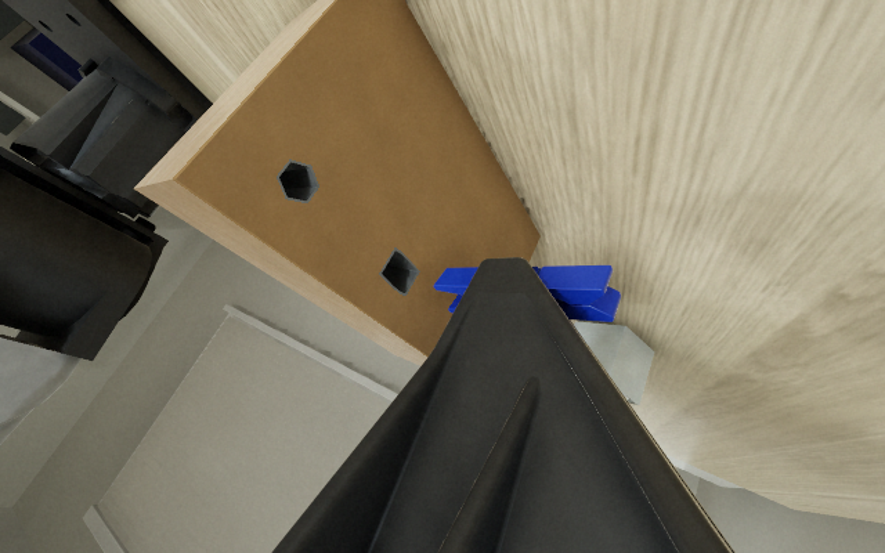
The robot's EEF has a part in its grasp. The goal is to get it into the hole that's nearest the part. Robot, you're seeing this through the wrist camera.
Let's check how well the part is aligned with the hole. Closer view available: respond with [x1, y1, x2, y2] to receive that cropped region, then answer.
[290, 170, 580, 460]
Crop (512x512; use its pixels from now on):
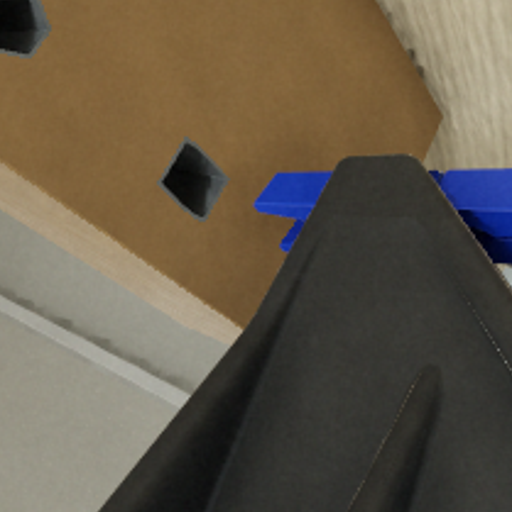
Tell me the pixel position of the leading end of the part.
(278, 212)
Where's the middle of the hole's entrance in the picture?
(194, 181)
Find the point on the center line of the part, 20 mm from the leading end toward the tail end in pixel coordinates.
(385, 214)
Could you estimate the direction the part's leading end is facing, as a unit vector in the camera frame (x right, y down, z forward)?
[-0.75, 0.01, 0.67]
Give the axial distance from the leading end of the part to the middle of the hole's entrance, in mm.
17.8
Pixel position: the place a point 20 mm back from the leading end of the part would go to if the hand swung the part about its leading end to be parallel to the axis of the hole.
(383, 234)
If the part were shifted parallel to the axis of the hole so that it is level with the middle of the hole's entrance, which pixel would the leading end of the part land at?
(206, 197)
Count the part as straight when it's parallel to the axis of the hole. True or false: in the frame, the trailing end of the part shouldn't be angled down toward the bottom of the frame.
False
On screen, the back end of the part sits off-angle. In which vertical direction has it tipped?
Up
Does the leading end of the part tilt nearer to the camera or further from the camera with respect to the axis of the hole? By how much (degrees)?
0°
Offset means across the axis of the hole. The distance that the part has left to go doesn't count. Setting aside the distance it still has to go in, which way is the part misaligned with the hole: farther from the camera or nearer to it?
Farther
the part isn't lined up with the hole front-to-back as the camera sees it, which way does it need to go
forward, toward the camera
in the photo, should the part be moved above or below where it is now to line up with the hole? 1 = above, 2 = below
1
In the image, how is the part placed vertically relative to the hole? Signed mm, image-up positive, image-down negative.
-2.4 mm
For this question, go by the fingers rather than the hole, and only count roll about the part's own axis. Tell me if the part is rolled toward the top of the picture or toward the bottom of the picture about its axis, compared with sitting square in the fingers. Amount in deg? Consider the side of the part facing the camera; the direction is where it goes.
17° up
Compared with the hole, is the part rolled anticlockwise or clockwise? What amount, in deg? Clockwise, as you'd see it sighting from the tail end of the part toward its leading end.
17° clockwise
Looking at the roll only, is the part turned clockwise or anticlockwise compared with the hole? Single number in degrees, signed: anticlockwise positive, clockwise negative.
-17
